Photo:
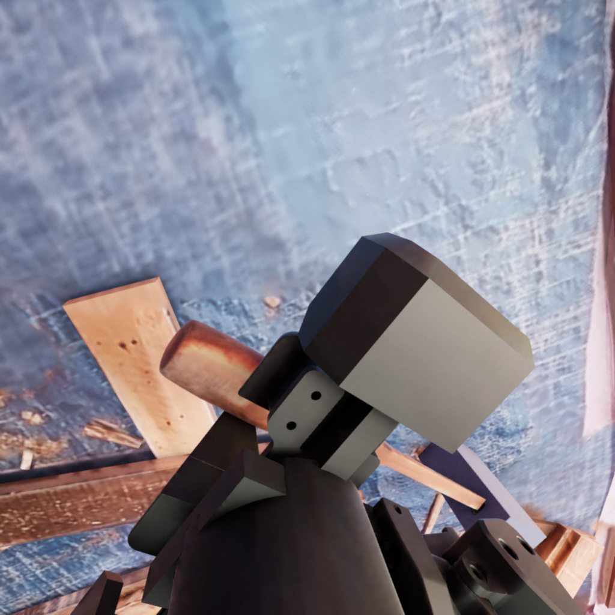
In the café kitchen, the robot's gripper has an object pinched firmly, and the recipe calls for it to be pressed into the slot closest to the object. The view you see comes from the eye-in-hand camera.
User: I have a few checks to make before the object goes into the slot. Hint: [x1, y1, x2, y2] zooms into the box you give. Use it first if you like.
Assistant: [430, 440, 530, 540]
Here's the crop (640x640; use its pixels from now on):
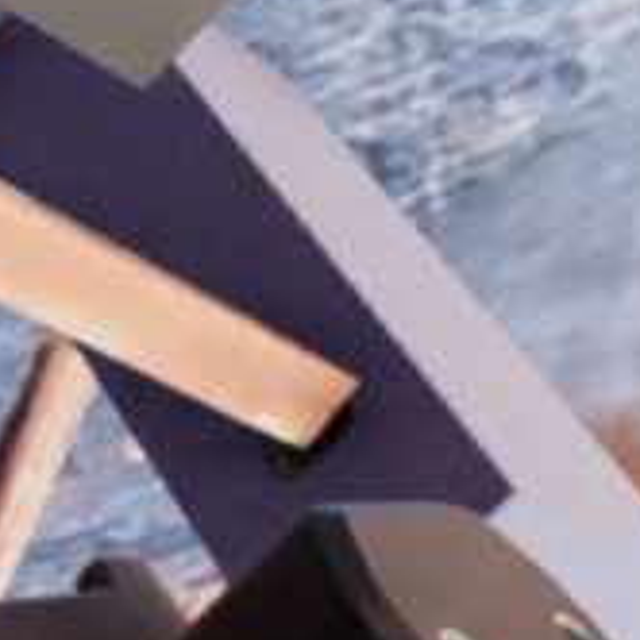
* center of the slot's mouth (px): (307, 430)
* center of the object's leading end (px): (329, 413)
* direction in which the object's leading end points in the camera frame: [0.77, 0.53, 0.37]
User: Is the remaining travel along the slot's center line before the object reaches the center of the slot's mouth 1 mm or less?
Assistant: no
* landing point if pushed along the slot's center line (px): (362, 431)
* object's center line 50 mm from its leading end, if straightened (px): (66, 268)
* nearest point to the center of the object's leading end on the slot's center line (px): (274, 412)
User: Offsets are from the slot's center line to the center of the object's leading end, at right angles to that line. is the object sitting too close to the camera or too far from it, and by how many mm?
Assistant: too close to the camera, 6.2 mm
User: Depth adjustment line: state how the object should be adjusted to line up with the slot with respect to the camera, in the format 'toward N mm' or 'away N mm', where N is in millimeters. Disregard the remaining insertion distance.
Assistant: away 6.2 mm
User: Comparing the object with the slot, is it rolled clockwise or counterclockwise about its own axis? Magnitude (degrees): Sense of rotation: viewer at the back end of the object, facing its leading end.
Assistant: counterclockwise, 6 degrees
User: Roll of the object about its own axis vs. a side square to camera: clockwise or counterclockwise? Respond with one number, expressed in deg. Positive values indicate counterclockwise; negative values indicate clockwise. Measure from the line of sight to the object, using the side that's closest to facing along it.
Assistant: -21
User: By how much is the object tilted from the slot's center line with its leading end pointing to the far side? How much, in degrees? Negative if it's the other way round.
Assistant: -1
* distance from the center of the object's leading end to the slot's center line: 6.9 mm
